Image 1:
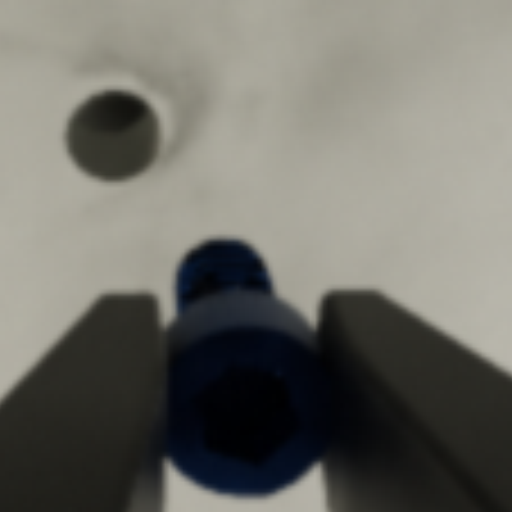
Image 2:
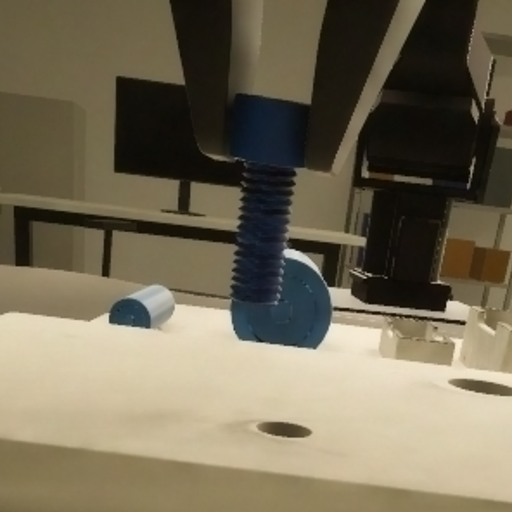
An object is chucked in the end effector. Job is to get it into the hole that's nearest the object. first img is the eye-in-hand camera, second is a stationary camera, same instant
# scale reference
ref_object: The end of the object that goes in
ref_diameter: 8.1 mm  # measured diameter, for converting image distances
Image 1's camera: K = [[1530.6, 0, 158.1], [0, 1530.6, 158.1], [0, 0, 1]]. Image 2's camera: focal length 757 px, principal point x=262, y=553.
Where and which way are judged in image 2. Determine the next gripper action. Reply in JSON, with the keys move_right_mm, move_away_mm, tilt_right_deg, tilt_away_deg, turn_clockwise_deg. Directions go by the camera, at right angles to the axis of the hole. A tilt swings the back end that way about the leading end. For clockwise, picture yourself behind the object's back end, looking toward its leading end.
{"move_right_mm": 7.2, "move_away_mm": -8.1, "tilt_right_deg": -1, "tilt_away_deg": 7, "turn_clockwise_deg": 0}
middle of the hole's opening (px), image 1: x=114, y=136
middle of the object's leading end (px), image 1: x=221, y=281
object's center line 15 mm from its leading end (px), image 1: x=233, y=345
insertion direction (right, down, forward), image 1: [-0.07, -0.35, 0.93]
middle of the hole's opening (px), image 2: x=284, y=428
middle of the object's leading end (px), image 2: x=254, y=300
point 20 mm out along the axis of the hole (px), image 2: x=300, y=300
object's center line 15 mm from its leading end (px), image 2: x=266, y=199
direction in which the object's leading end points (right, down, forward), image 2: [-0.13, 0.84, 0.52]
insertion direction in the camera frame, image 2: [-0.11, 0.90, 0.41]
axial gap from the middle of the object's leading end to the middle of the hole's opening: 18.3 mm
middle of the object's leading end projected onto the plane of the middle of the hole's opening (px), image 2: x=242, y=411
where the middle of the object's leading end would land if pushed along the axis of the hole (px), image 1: x=201, y=200
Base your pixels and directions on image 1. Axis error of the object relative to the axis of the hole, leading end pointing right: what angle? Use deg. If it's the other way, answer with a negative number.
1
